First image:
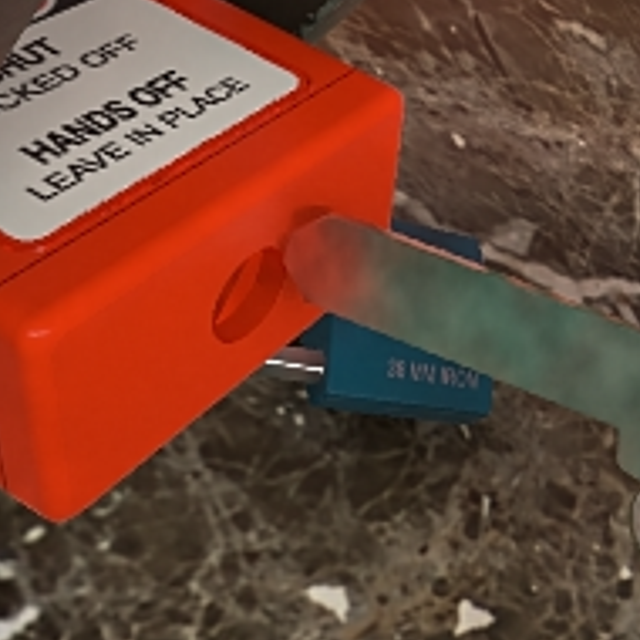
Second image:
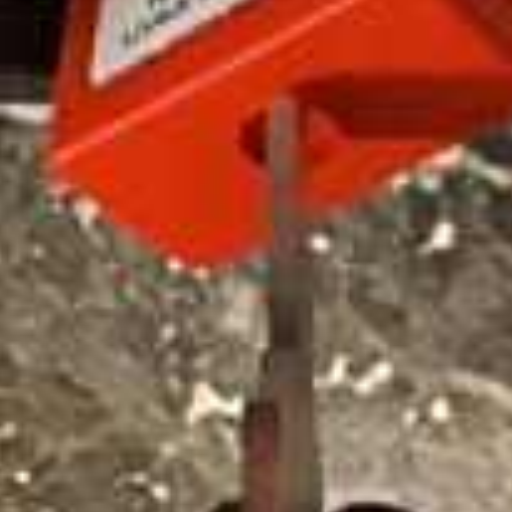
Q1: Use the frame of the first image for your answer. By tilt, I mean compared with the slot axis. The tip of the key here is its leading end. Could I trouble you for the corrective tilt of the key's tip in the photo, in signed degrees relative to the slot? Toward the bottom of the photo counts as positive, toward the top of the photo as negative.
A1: -7.5°
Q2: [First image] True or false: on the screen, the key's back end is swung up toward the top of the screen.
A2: True
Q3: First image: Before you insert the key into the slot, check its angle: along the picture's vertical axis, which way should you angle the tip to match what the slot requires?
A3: Up
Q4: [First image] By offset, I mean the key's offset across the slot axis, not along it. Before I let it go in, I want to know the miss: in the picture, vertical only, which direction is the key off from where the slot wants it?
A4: Up
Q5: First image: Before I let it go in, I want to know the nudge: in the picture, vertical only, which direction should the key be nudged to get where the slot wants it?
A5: Down
